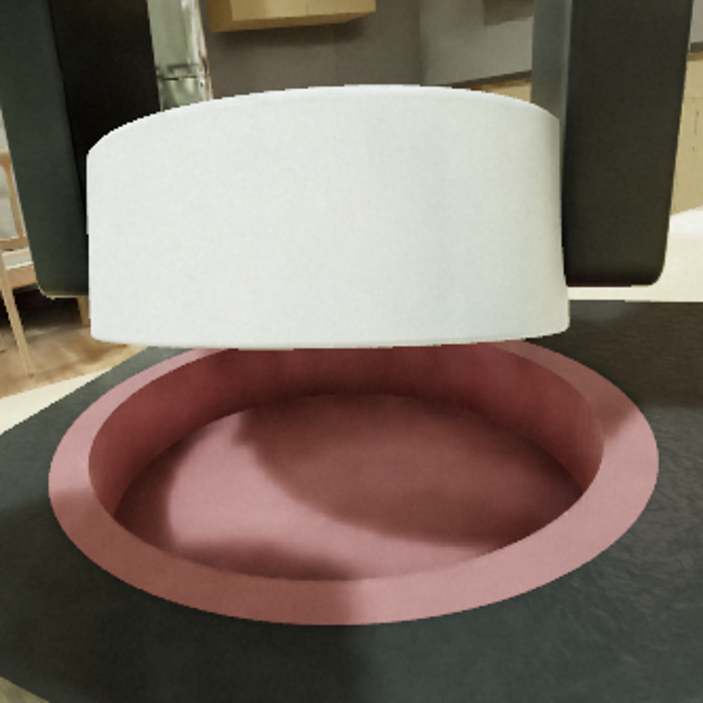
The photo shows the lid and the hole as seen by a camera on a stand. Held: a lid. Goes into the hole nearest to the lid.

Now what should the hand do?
Tilt the lid's top 4.3 degrees left and 15.8 degrees closer to the camera, pivoting on its bottom. Then push it straight in.
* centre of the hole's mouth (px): (327, 410)
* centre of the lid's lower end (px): (317, 328)
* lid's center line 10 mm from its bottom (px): (315, 228)
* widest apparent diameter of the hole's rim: 516 px
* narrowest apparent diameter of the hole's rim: 249 px
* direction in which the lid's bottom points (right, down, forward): [0.03, 1.00, 0.05]
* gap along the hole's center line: 9 mm
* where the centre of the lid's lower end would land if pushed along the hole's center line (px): (325, 412)
